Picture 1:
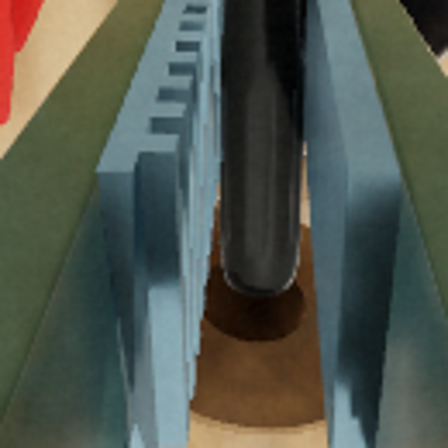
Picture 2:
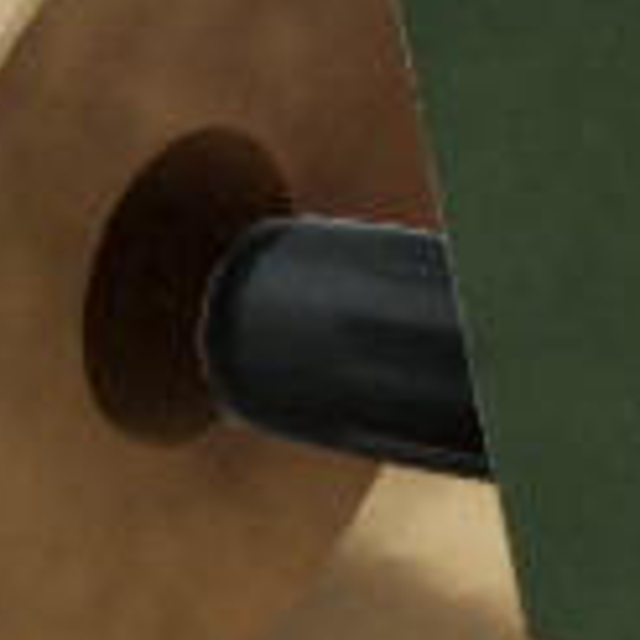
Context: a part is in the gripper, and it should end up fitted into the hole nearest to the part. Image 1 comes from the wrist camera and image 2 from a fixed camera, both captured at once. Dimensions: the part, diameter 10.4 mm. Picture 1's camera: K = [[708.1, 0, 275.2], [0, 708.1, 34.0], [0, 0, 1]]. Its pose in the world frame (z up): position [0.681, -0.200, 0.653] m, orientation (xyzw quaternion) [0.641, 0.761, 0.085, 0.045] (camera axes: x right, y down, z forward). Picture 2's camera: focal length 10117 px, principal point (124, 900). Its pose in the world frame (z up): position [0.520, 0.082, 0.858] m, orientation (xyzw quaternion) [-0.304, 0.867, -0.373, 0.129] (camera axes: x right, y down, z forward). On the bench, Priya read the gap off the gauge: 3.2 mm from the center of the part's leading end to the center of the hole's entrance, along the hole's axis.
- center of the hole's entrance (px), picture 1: (251, 298)
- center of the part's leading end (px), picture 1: (259, 277)
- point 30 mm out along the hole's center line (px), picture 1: (294, 101)
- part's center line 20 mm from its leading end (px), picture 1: (260, 147)
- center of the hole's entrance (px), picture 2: (189, 288)
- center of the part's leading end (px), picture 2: (238, 319)
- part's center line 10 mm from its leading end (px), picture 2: (435, 352)
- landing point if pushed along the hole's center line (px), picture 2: (182, 302)
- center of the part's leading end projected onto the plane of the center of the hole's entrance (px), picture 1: (255, 296)
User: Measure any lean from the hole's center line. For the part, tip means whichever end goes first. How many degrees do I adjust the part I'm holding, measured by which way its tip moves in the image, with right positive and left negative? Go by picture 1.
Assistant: -10°
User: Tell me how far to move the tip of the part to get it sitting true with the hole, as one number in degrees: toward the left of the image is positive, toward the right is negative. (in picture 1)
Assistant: 10°
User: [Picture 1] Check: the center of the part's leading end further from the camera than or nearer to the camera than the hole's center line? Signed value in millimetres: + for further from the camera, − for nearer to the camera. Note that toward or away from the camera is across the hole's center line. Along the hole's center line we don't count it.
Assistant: 0
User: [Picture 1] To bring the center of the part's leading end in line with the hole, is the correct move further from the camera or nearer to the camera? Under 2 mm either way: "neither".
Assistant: neither
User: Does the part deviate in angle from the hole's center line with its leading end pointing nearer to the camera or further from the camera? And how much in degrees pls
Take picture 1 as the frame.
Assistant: 1° further
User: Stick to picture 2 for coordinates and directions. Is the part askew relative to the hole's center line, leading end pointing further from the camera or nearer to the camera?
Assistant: nearer
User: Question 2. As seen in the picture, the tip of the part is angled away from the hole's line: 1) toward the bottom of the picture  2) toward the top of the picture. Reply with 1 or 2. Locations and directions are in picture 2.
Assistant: 1
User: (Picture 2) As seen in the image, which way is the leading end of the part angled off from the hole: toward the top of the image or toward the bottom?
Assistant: bottom
